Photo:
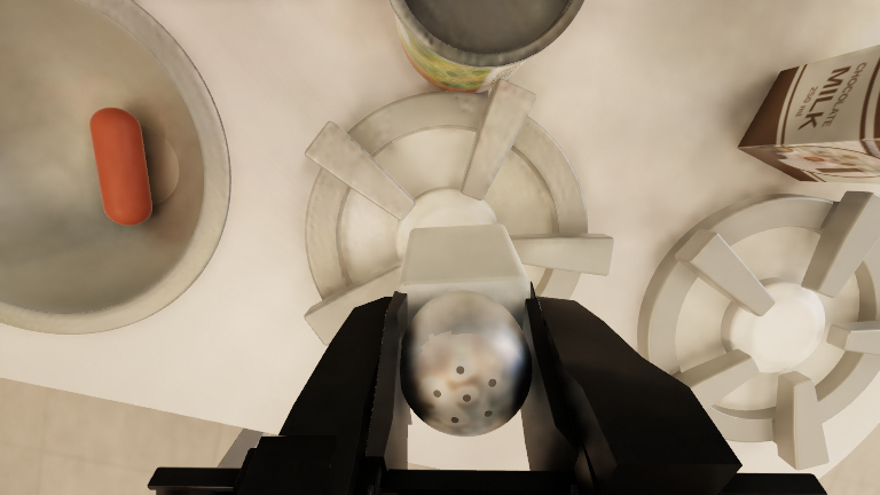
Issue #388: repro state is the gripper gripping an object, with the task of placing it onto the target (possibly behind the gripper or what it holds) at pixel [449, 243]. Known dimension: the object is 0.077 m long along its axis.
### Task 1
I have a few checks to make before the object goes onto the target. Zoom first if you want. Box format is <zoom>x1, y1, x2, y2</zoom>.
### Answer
<zoom>230, 80, 580, 430</zoom>
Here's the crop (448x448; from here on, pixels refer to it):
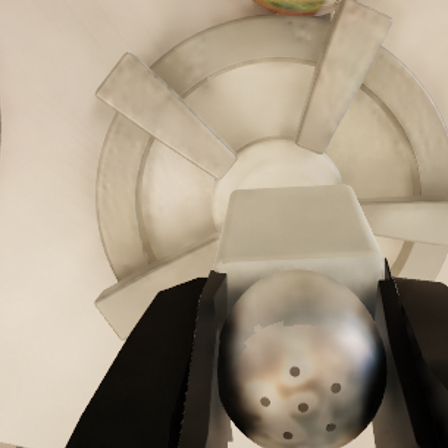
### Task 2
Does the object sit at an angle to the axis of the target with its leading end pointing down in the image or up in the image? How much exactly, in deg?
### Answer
2° up
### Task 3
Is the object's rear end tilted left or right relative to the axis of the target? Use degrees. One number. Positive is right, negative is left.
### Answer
-4
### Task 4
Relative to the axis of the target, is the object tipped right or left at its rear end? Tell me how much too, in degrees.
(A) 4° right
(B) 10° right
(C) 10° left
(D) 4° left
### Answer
D
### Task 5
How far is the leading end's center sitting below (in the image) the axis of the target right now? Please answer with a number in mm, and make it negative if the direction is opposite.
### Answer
3.1
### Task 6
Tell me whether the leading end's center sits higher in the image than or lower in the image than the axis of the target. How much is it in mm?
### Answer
3.1 mm lower
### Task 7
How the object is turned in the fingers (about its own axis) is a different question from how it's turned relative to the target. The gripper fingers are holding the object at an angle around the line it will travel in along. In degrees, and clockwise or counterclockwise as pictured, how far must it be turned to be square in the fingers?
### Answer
2 degrees, clockwise
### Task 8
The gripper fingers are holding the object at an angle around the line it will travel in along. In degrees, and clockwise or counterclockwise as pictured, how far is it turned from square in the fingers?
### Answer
2 degrees, counterclockwise
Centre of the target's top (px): (280, 208)
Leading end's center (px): (293, 245)
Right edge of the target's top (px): (331, 208)
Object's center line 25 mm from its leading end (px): (296, 276)
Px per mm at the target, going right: 2.9
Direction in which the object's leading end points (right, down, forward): [0.02, -0.22, 0.97]
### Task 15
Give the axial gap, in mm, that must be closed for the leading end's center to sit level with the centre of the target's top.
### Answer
Unclear from nearly end-on: roughly 25 to 44 mm. A side view would settle it.
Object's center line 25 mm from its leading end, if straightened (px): (303, 273)
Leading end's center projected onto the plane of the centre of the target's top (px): (283, 217)
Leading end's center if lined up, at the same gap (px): (289, 235)
